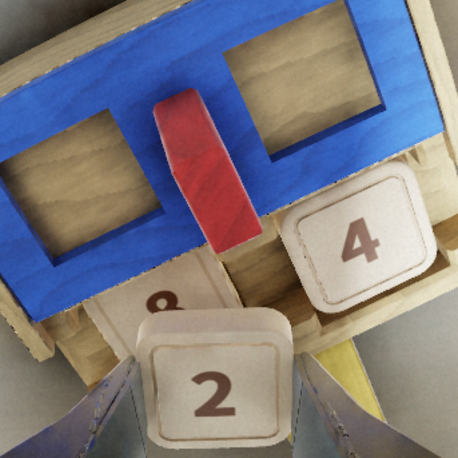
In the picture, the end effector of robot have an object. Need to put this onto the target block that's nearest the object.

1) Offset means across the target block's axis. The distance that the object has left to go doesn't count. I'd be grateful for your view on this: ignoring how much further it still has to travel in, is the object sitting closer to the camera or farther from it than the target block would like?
farther
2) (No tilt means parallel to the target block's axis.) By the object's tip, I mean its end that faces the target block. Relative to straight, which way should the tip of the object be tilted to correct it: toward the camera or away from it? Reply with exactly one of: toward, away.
toward
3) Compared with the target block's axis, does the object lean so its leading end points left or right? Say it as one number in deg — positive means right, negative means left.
+10.3
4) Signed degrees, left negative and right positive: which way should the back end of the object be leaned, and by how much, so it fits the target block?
+10.3°
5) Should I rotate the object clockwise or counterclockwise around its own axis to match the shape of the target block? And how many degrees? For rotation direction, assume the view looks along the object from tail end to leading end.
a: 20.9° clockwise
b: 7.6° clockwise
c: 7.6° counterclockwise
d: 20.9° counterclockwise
d
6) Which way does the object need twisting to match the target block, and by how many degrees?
Counterclockwise, 20.9°
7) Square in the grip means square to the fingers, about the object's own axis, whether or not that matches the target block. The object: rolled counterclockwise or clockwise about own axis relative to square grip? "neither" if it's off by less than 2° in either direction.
neither
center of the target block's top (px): x=165, y=311
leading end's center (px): x=216, y=368
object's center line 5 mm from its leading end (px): x=216, y=385
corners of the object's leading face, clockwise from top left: x=135, y=310, x=291, y=304, x=290, y=421, x=150, y=425
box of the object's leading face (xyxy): [135, 304, 291, 425]
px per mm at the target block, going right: 5.0
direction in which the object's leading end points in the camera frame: [0.02, -0.51, 0.86]
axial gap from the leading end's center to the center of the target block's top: 16.1 mm
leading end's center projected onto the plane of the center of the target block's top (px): x=202, y=319
